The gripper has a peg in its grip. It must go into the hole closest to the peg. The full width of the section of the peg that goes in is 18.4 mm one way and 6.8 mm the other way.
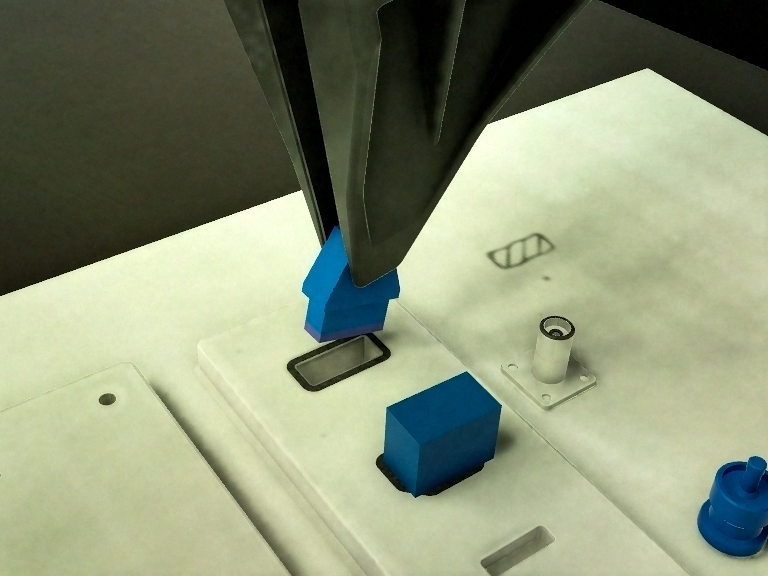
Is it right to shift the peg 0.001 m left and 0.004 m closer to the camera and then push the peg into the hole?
Not yet. Swing the peg's tail end 8.5 degrees left and 11.4 degrees closer to the camera, pivoting on its bottom. Then make that move, and slide it straight in.

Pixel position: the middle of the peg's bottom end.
[343, 329]

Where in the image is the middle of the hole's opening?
[339, 359]

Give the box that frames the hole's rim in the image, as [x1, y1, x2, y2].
[295, 335, 382, 385]

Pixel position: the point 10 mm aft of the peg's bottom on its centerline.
[350, 292]

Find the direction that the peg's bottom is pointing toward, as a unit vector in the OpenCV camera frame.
[-0.18, 0.87, 0.46]

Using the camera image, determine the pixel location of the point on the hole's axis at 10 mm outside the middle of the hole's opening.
[339, 328]

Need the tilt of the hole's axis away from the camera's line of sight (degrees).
46.4 degrees

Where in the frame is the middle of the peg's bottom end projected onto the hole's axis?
[339, 339]

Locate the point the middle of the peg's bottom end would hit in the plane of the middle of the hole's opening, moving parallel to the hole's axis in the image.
[343, 349]
